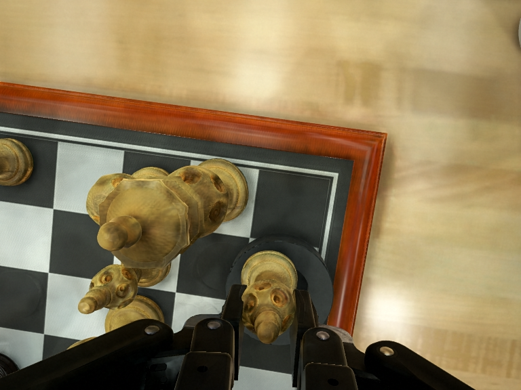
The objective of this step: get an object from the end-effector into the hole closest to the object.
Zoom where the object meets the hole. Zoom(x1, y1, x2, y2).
zoom(170, 190, 370, 390)
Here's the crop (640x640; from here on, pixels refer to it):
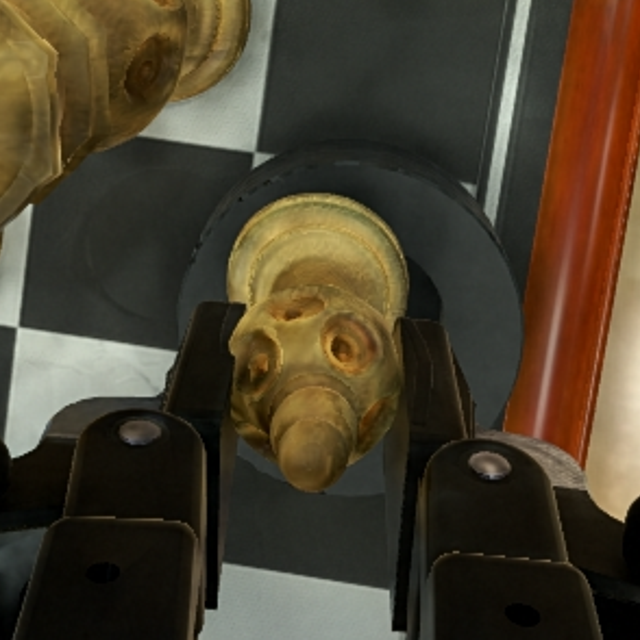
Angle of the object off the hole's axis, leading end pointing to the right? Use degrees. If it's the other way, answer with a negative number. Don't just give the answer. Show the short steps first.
Leading end at (317, 278)
50 mm back along its center line: (313, 399)
If it were straight, that would be at (304, 419)
The difference has a component of 7.8 px to the right
At about 8.61 px/mm, that's 7.8 / 8.61 = 0.9 mm
Its back end leans asin(0.9 / 50) = 1° that way, so its leading end points to the left
=> -1
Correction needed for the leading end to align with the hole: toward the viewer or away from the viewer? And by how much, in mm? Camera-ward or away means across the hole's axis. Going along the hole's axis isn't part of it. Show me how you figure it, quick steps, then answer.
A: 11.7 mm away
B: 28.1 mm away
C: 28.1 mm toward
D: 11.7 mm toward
Leading end at (317, 278), hole at (348, 332)
Gap along the axis ≈ 8.0 mm
Pushed straight in, it lands at (318, 262)
Its miss has a component of 68.1 px toward the viewer
Scale that way ≈ 5.8 px/mm
Offset = 68.1 / 5.8 = 11.7 mm
=> A
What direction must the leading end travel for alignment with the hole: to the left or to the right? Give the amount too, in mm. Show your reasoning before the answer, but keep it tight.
Leading end at (317, 278), hole at (348, 332)
Gap along the axis ≈ 8.0 mm
Pushed straight in, it lands at (318, 262)
Its miss has a component of 33.3 px to the left
Scale that way ≈ 6.0 px/mm
Offset = 33.3 / 6.0 = 5.6 mm
=> 5.6 mm right
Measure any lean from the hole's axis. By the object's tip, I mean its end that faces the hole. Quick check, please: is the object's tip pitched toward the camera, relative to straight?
No
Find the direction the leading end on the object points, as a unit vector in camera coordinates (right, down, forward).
[0.03, -0.05, 1.00]
